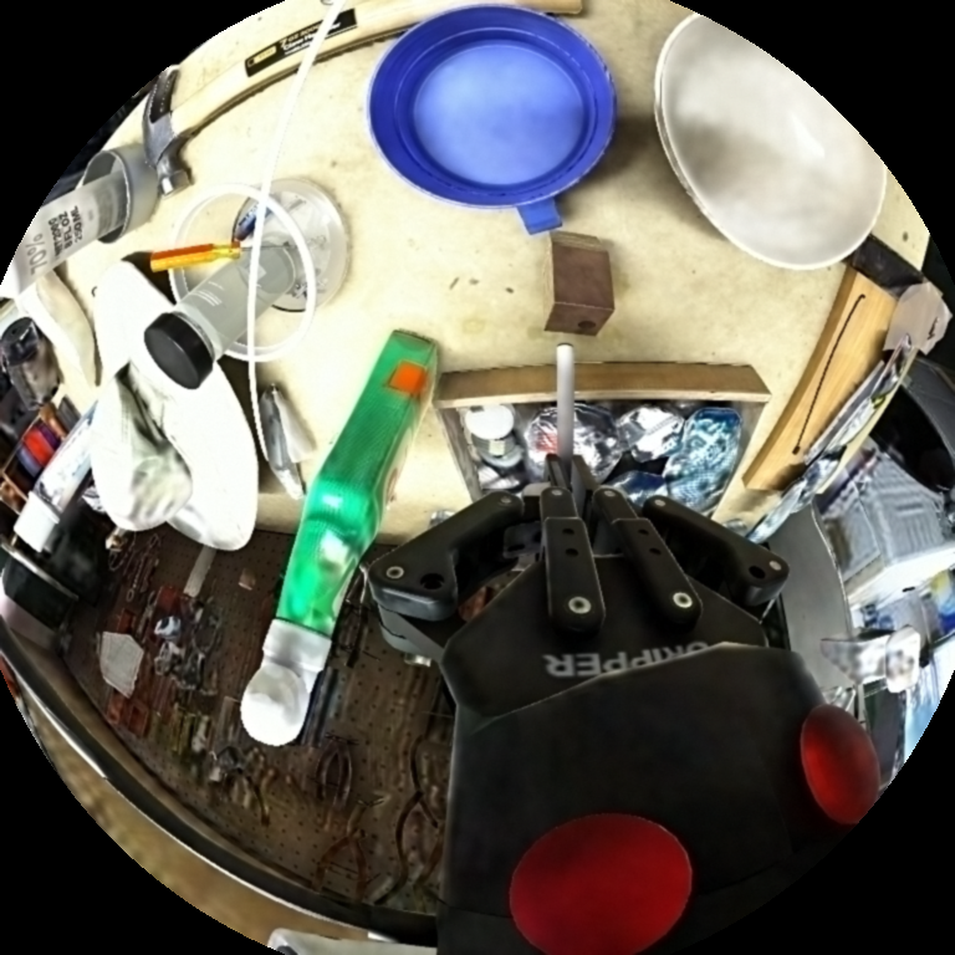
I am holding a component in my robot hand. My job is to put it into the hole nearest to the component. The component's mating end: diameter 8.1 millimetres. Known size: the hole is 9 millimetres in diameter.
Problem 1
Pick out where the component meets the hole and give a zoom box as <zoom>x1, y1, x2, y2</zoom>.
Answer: <zoom>490, 300, 620, 430</zoom>
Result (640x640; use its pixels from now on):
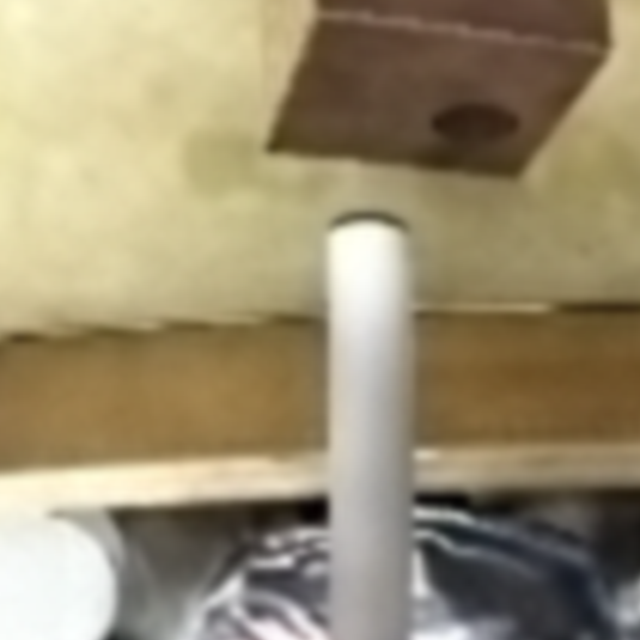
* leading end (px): [368, 225]
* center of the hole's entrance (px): [475, 123]
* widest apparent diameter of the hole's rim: 86 px
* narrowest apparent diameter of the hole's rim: 38 px
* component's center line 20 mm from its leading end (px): [371, 419]
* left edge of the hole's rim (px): [432, 122]
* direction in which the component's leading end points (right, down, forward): [0.03, -1.00, -0.02]
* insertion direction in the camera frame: [0.05, -1.00, 0.02]
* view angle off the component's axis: 69°
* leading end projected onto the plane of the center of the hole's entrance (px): [365, 100]
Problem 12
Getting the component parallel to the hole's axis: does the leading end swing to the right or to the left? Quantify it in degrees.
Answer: 0°
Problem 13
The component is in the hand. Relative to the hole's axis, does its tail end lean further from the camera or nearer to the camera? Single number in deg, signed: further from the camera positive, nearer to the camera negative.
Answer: 2
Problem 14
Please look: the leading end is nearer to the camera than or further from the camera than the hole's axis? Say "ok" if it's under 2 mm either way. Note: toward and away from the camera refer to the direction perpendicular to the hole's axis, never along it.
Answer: nearer
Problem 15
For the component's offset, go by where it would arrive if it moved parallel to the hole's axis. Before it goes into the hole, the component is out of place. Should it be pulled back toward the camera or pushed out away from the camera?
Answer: Pushed out
